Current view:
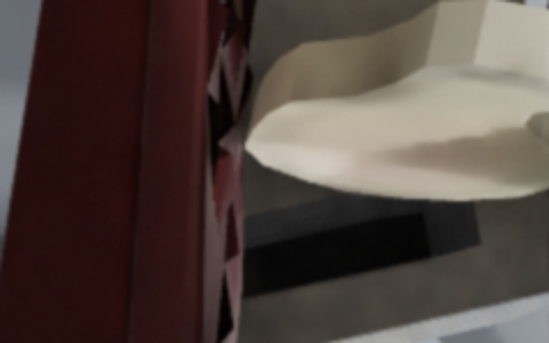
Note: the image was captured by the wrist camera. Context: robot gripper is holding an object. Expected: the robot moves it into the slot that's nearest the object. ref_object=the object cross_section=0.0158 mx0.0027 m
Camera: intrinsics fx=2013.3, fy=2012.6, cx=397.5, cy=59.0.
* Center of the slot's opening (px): [343, 235]
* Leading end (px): [387, 173]
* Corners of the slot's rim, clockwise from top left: [198, 225], [466, 167], [485, 245], [216, 305]
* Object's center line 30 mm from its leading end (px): [476, 57]
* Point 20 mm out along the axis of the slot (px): [380, 193]
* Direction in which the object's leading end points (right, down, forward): [-0.12, 0.21, 0.97]
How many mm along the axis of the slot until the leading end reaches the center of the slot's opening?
Can't tell exactly when looking along the axis: roughly 21 to 35 mm. A look from the side would help.
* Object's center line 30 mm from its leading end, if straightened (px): [481, 60]
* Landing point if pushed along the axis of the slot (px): [339, 230]
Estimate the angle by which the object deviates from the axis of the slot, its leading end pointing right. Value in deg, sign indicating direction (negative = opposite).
0
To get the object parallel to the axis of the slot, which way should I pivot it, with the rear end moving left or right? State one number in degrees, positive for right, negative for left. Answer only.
0
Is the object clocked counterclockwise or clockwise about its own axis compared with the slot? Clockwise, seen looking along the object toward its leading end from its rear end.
Clockwise
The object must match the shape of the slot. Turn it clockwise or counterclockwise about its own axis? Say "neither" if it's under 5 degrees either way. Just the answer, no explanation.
Counterclockwise
